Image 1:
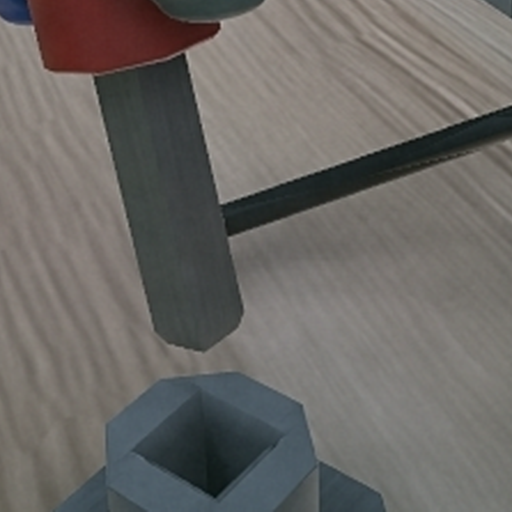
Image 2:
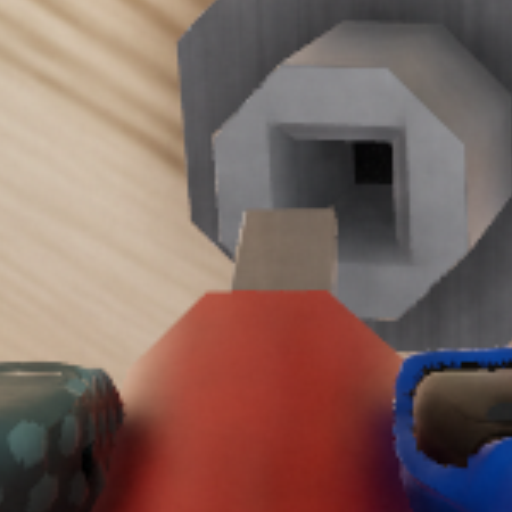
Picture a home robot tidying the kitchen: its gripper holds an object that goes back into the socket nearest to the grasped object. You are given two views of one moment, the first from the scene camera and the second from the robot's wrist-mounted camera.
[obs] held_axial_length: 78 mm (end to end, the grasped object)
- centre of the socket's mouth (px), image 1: x=208, y=442
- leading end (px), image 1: x=203, y=337
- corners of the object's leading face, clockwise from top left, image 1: x=159, y=347, x=201, y=317, x=247, y=327, x=204, y=358
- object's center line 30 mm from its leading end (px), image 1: x=143, y=83
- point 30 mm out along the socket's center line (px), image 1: x=198, y=223
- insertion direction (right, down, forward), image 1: [0.04, 0.93, 0.36]
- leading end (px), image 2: x=291, y=244
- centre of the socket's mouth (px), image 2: x=339, y=194
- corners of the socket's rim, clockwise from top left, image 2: x=272, y=128, x=400, y=132, x=405, y=260, x=280, y=254
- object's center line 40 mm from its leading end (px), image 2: x=268, y=455
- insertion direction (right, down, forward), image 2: [0.23, -0.33, 0.92]
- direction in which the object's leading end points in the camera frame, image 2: [-0.04, -0.38, 0.93]
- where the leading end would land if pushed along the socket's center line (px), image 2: x=342, y=196
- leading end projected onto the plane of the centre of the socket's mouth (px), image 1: x=208, y=441
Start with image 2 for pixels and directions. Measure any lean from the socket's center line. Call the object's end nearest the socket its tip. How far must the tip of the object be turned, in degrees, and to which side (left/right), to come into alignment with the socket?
15.7 degrees, right
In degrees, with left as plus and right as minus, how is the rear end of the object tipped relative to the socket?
-15.7°
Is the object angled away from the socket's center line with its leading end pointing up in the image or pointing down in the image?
up
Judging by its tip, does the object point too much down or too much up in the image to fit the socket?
up
